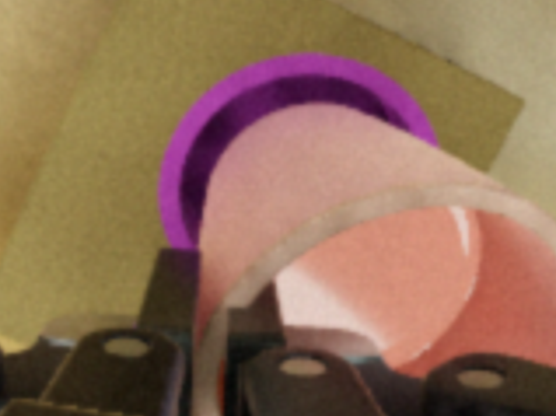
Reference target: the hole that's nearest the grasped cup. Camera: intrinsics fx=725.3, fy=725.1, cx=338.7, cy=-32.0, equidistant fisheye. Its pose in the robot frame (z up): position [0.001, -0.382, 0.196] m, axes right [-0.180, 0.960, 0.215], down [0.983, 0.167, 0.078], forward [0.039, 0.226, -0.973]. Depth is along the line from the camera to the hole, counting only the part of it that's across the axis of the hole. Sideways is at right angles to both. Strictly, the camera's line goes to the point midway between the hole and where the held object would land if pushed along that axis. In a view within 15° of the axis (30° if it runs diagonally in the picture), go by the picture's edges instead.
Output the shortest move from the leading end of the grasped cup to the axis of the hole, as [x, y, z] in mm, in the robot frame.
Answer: [0.5, -0.4, 0.0]
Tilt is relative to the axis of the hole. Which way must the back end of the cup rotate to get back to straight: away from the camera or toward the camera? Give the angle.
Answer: Toward the camera, 3.0°
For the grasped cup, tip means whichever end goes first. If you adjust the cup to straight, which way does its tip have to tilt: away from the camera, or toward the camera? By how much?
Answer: Away from the camera, 3.0 degrees
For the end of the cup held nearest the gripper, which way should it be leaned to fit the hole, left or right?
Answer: left
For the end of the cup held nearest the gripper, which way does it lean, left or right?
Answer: right
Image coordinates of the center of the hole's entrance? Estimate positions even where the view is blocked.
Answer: (305, 195)
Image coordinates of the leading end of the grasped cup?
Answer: (309, 199)
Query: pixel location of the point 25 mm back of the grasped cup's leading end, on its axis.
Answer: (338, 250)
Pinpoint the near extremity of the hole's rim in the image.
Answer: (254, 85)
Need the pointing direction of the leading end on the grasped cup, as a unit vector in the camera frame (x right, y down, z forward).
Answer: [-0.26, -0.11, 0.96]
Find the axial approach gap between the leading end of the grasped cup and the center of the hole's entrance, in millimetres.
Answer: 3.7 mm
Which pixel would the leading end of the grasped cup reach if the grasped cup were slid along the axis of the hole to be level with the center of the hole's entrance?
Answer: (306, 193)
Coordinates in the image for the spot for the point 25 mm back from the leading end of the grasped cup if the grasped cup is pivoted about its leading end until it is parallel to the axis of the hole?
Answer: (332, 247)
